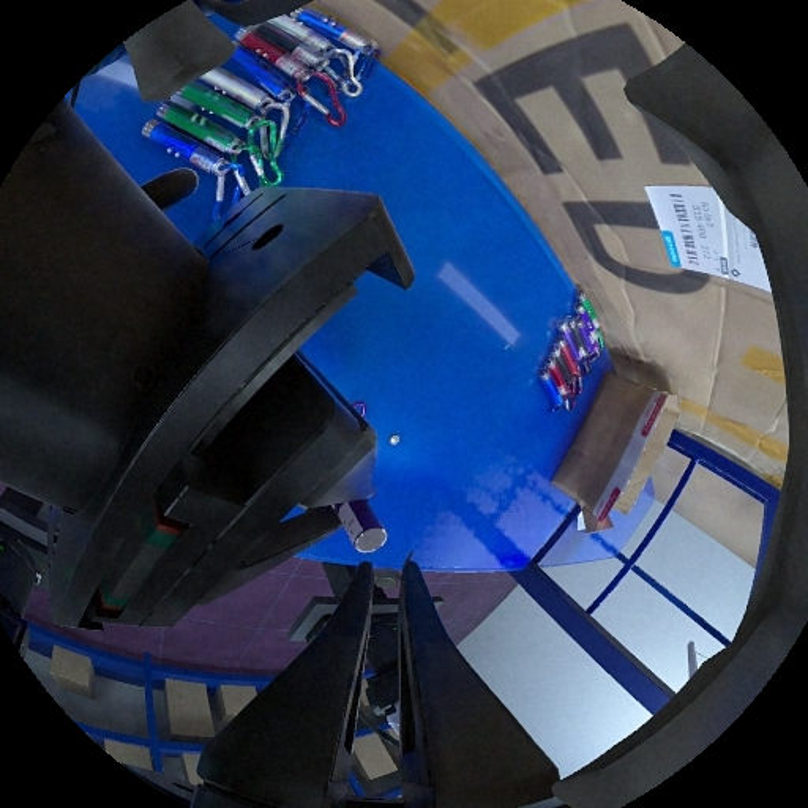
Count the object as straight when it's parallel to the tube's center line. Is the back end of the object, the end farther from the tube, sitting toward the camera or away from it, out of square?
Toward the camera
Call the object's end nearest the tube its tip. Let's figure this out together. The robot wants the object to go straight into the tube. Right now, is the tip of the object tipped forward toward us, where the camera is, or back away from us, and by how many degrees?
Back away from us, 9.4 degrees.
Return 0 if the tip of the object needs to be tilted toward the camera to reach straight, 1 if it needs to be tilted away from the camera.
0
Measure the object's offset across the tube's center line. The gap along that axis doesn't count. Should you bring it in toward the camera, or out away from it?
In toward the camera
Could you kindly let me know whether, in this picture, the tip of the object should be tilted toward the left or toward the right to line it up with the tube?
The tip should be tilted toward the left.
